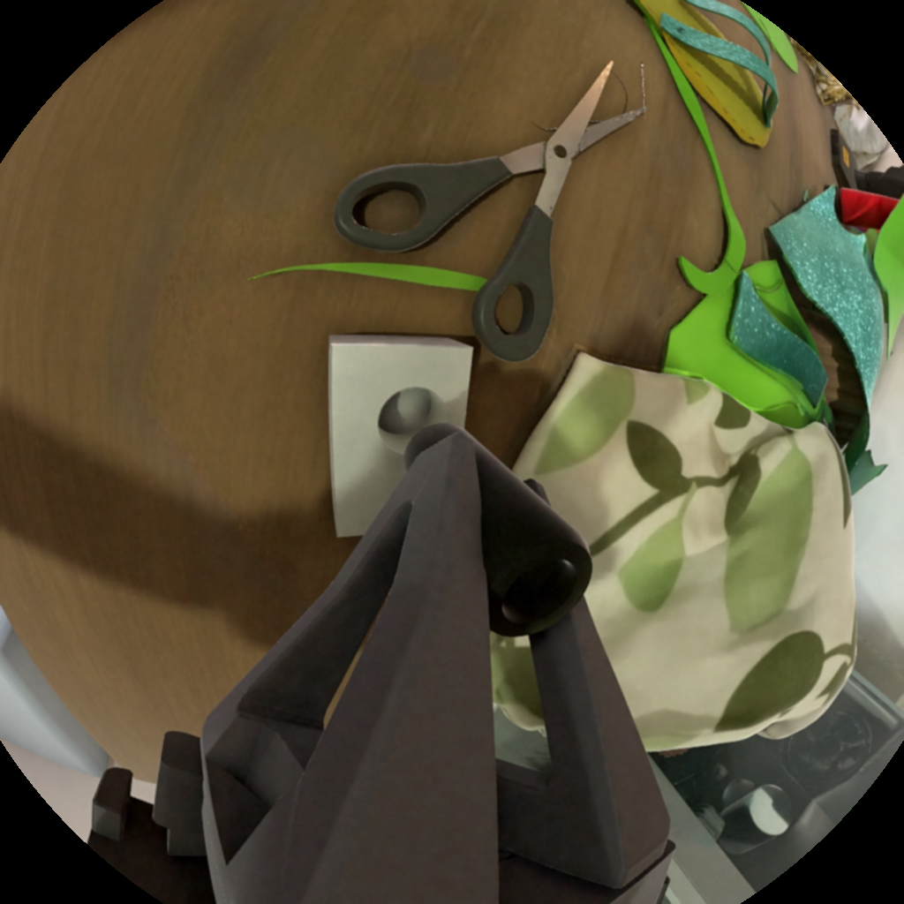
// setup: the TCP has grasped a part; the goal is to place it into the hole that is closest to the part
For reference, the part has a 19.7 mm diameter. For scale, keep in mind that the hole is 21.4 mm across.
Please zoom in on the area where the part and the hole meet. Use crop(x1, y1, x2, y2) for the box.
crop(350, 280, 720, 650)
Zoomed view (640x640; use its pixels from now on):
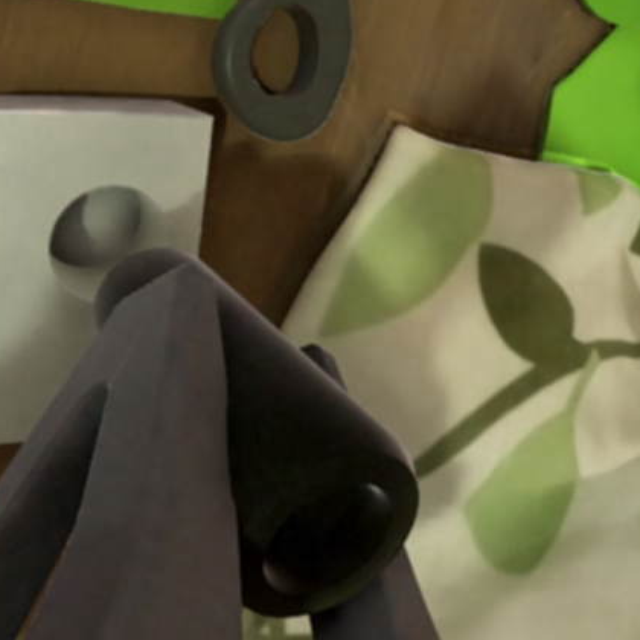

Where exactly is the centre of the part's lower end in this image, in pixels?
[153, 306]

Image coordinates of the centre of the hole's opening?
[110, 246]

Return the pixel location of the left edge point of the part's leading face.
[91, 314]

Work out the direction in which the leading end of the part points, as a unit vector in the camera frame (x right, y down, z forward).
[-0.30, -0.34, 0.89]

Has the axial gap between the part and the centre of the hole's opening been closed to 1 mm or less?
no

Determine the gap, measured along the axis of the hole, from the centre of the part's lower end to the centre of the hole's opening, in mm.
16.3

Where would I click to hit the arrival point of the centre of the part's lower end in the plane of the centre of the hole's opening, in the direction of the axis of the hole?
[125, 267]

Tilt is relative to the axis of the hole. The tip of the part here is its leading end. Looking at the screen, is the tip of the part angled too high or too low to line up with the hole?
Too low

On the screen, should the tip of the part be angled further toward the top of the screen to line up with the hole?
Yes

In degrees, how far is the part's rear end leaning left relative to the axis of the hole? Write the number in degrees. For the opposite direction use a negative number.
2

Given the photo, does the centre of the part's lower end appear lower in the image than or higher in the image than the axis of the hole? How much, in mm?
4.3 mm lower

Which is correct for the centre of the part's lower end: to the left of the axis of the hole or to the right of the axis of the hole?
right

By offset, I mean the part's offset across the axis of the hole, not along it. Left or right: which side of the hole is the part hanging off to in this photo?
right

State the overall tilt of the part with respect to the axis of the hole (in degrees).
4
